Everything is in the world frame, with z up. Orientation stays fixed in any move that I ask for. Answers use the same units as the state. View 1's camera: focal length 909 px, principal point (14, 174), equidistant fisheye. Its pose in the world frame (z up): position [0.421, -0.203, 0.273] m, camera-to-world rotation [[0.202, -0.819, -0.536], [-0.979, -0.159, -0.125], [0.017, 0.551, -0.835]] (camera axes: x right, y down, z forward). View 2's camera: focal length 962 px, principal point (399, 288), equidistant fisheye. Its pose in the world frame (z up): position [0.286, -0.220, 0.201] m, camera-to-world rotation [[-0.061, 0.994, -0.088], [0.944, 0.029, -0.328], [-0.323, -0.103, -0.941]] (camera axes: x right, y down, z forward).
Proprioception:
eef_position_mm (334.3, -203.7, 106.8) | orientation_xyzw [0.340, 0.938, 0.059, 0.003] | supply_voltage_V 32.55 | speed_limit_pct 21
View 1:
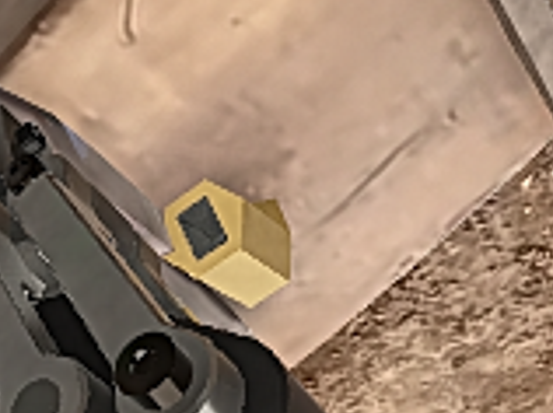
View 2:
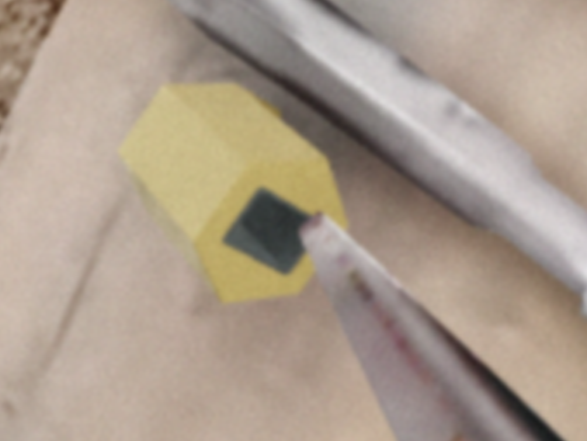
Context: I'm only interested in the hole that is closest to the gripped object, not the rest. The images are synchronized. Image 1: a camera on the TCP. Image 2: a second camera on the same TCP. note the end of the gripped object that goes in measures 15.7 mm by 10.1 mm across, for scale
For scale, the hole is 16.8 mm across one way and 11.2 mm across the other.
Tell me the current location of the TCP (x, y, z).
(334.3, -203.7, 106.8)
